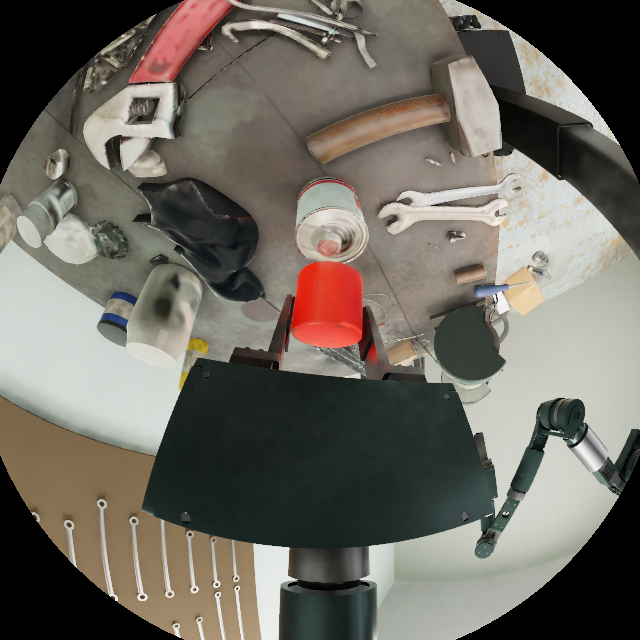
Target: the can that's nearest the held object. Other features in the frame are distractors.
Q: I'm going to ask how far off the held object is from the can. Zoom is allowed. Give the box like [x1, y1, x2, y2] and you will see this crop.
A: [260, 220, 410, 370]
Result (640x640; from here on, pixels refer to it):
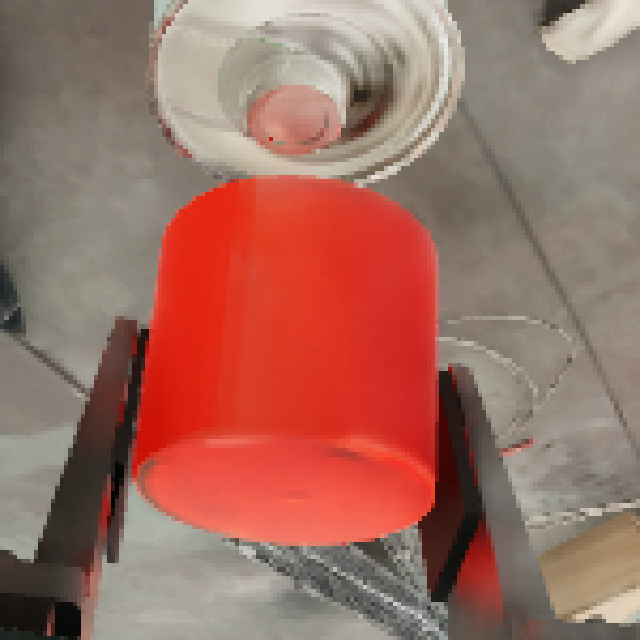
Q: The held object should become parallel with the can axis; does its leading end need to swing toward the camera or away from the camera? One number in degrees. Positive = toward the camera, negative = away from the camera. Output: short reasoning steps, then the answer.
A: Leading end at (299, 263)
50 mm back along its center line: (283, 491)
If it were straight, that would be at (312, 474)
The difference has a component of 19.1 px away from the camera
At about 2.84 px/mm, that's 19.1 / 2.84 = 6.7 mm
Its back end leans asin(6.7 / 50) = 8° that way, so its leading end points toward the camera
Final answer: -8
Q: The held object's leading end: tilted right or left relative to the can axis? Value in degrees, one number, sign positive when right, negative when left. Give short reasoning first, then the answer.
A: Leading end at (299, 263)
50 mm back along its center line: (283, 491)
If it were straight, that would be at (312, 474)
The difference has a component of 31.0 px left
At about 5.62 px/mm, that's 31.0 / 5.62 = 5.5 mm
Its back end leans asin(5.5 / 50) = 6° that way, so its leading end points right
Final answer: 6
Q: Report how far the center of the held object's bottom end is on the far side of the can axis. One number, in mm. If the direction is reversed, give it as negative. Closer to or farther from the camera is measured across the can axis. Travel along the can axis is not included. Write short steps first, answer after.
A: Leading end at (299, 263), can at (294, 121)
Gap along the axis ≈ 30.6 mm
Pushed straight on, it lands at (292, 163)
Its miss has a component of 41.8 px away from the camera
Scale that way ≈ 3.42 px/mm
Offset = 41.8 / 3.42 = 12.2 mm
Final answer: 12.2
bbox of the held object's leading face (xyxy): [162, 175, 436, 333]
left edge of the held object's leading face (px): (163, 260)
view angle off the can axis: 39 degrees
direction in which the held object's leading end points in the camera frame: [0.08, -0.90, 0.43]
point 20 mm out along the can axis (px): (298, 183)
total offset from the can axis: 12.3 mm
